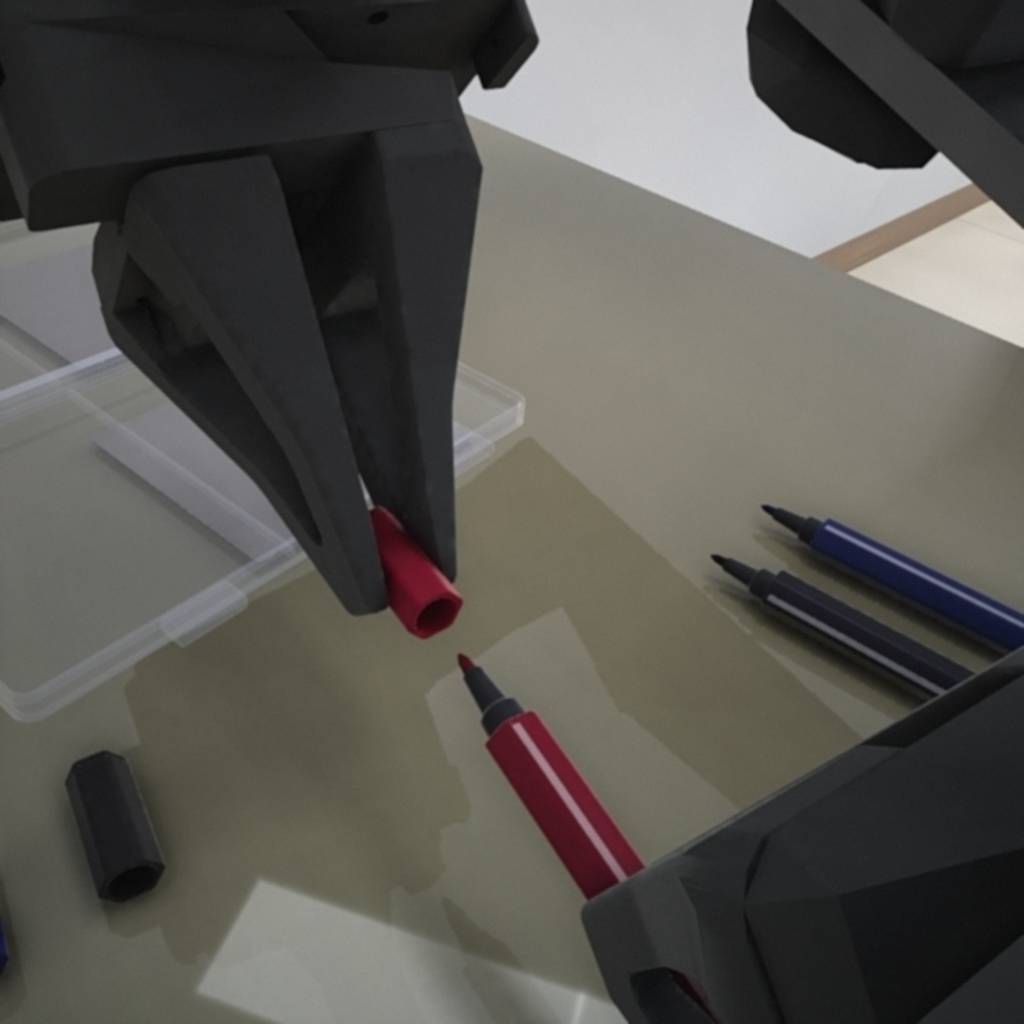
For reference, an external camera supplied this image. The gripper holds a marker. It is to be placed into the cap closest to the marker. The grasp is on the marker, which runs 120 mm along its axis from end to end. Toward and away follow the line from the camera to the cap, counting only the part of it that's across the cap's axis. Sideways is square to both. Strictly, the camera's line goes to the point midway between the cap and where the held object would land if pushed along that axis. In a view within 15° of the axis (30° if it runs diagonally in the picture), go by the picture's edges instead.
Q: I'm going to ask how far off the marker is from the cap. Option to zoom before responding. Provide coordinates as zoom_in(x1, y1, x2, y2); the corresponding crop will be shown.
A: zoom_in(360, 540, 630, 810)
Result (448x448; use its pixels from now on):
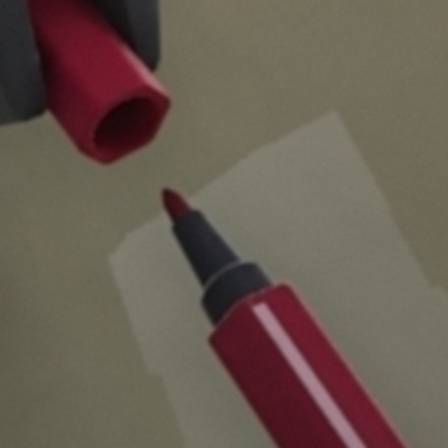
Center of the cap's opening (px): (126, 126)
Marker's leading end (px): (163, 188)
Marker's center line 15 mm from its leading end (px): (239, 297)
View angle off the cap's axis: 55°
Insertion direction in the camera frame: [-0.55, -0.58, 0.60]
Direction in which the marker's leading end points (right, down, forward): [-0.53, -0.65, 0.54]
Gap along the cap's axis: 7.6 mm
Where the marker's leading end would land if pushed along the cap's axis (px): (127, 141)
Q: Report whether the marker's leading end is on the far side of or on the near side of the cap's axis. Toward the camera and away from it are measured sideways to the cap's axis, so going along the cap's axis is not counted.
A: Far side
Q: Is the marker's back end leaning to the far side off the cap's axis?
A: Yes
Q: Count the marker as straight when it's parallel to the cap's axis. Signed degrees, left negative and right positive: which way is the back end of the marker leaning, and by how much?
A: -3°
